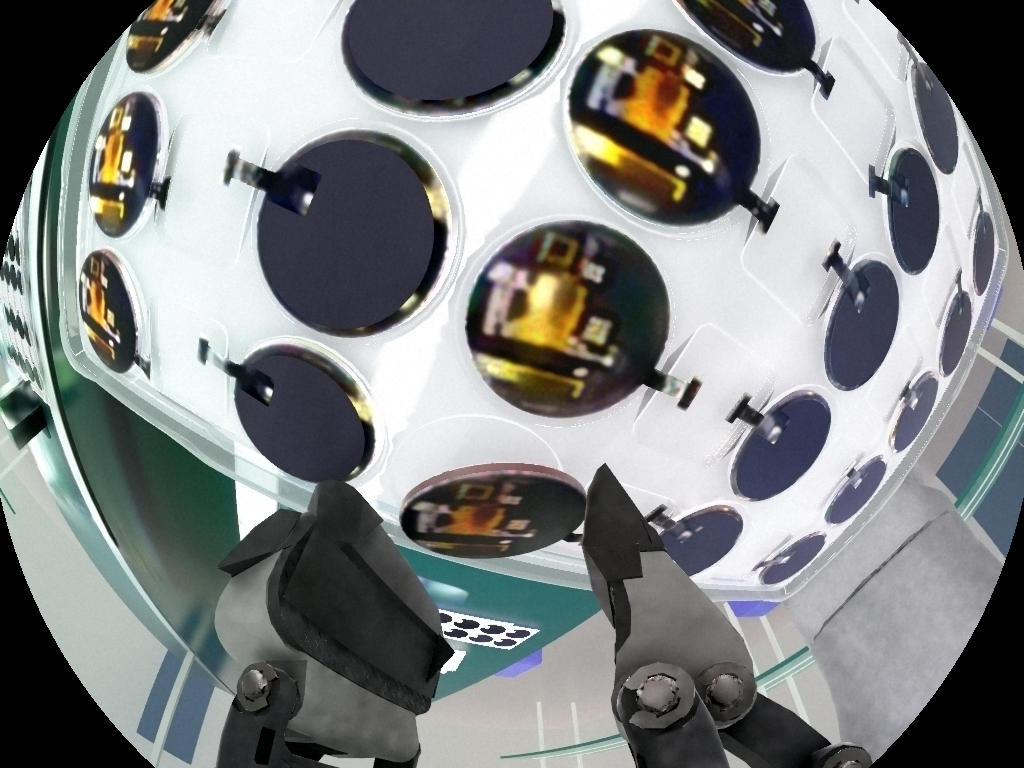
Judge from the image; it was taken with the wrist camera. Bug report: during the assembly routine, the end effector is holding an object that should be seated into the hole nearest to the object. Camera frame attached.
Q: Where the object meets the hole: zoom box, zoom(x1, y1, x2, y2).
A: zoom(280, 310, 660, 690)
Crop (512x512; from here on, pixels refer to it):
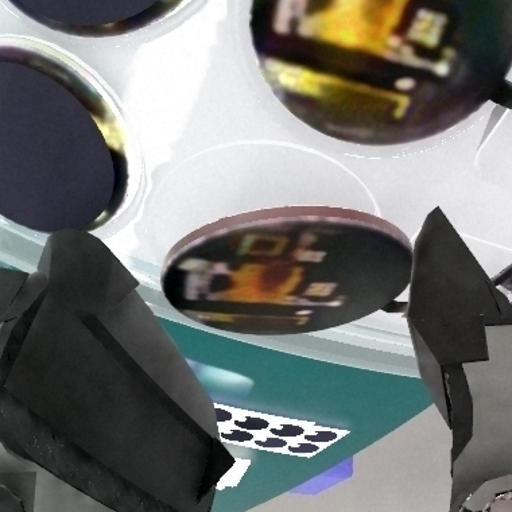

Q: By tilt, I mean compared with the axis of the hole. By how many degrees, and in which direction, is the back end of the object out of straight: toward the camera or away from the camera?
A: 14°, away from the camera

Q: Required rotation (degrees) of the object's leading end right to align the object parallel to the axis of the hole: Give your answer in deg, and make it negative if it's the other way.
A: 6

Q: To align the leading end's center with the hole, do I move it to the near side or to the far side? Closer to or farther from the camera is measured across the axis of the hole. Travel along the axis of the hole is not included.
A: far side

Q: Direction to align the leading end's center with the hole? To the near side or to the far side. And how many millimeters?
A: far side, 4.0 mm

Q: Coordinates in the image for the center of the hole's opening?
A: (263, 243)

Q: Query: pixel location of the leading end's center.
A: (288, 276)

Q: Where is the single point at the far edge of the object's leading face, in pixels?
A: (281, 323)

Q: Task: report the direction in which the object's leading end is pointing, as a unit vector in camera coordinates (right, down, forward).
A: [-0.12, -0.66, 0.74]

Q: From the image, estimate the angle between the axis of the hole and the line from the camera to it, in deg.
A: 45 deg

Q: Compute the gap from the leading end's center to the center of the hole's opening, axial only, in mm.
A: 12.2 mm

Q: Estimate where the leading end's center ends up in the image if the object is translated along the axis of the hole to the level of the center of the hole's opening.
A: (289, 231)

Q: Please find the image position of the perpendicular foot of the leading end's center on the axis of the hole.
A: (260, 288)
